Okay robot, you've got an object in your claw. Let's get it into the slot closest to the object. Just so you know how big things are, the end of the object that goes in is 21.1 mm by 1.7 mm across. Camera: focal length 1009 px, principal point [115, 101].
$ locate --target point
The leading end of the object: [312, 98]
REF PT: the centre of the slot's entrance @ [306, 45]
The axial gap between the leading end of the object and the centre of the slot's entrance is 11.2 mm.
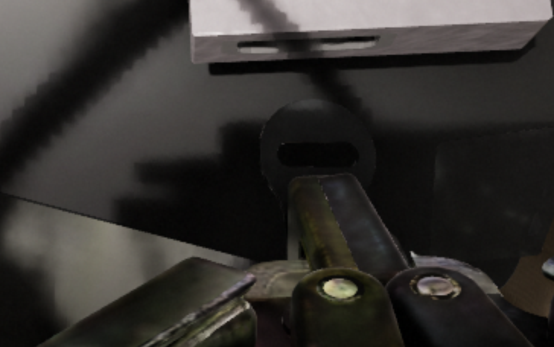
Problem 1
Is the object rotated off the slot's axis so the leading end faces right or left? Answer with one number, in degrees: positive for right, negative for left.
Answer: 0

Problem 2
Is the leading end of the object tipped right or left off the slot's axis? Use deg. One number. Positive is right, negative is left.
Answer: 0

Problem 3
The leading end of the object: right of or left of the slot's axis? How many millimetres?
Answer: right, 0.1 mm

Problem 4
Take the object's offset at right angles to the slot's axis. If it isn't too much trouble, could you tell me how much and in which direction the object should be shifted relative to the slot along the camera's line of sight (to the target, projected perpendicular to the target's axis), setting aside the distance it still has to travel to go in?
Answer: 2.4 mm away from the camera

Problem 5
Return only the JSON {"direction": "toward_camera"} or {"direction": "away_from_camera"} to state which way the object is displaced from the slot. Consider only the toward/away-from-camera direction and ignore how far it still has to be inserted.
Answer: {"direction": "toward_camera"}

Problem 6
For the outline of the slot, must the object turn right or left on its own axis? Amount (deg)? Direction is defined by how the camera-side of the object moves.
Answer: left, 8°

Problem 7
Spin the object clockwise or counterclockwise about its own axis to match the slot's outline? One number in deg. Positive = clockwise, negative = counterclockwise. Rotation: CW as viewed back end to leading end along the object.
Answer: -8
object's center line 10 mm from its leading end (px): [316, 151]
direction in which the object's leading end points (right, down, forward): [-0.01, -0.95, 0.30]
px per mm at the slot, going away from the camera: 1.8
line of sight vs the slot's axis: 70°
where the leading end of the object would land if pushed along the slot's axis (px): [307, 40]
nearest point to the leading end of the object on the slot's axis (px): [311, 102]
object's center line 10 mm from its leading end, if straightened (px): [316, 152]
